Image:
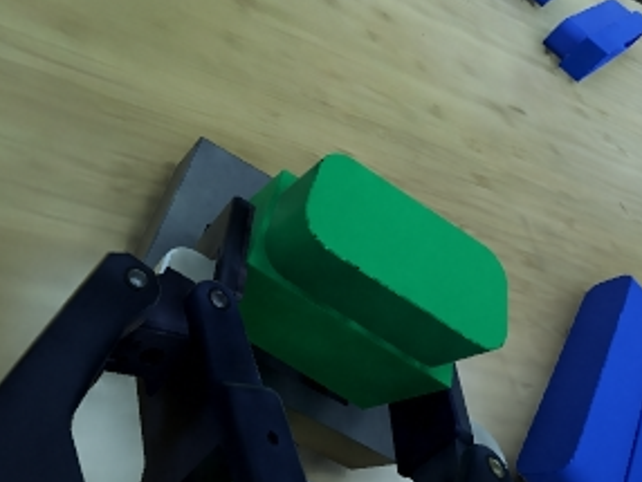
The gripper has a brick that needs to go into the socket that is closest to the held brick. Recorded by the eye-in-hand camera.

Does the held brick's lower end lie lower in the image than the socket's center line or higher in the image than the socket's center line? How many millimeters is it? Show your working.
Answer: Leading end at (292, 310), socket at (275, 311)
Gap along the axis ≈ 10.2 mm
Pushed straight in, it lands at (277, 318)
Its miss has a component of 7.3 px down in the image
Scale that way ≈ 3.28 px/mm
Offset = 7.3 / 3.28 = 2.2 mm
Answer: 2.2 mm lower
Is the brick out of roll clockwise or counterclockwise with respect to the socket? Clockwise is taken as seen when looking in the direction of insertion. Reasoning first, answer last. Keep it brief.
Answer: Across its leading end, its midline runs from (208, 258) to (373, 360)
Matched to the socket, that would run from (206, 263) to (374, 355)
So it's rolled about 3° clockwise
Answer: Clockwise
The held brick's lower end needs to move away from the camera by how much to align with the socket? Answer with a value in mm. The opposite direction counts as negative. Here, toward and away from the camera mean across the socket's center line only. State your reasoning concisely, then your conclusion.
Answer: Leading end at (292, 310), socket at (275, 311)
Gap along the axis ≈ 10.2 mm
Pushed straight in, it lands at (277, 318)
Its miss has a component of 1.4 px closer to the camera
Scale that way ≈ 2.6 px/mm
Offset = 1.4 / 2.6 = 0.5 mm
Answer: 0.5
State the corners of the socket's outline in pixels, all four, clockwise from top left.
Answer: (207, 222), (363, 308), (348, 407), (170, 314)
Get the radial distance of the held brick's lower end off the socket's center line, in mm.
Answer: 2.3
